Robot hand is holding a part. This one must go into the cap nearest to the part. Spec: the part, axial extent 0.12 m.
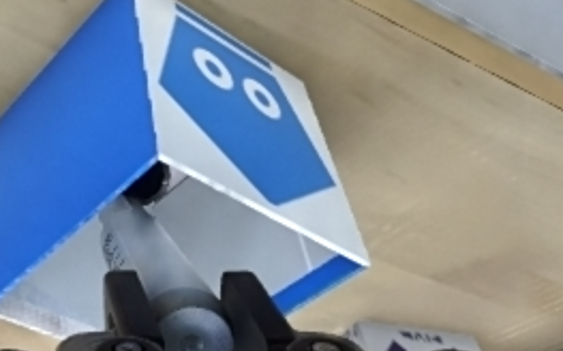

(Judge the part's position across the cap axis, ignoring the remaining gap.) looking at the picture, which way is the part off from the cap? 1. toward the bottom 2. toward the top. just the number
1
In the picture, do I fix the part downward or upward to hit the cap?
Fix it upward in the picture.
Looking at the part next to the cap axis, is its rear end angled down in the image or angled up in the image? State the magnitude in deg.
Down, 1.4 deg
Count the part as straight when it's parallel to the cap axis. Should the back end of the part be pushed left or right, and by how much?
Left, 2.3°
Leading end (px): (121, 216)
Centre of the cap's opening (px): (140, 176)
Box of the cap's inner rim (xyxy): [115, 151, 164, 200]
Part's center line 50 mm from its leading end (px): (142, 252)
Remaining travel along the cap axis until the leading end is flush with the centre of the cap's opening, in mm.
Can't tell exactly from nearly end-on: probably 0 to 23 mm. A side view would help.
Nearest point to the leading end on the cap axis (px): (141, 177)
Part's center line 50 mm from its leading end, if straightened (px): (135, 248)
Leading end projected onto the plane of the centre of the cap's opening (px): (119, 214)
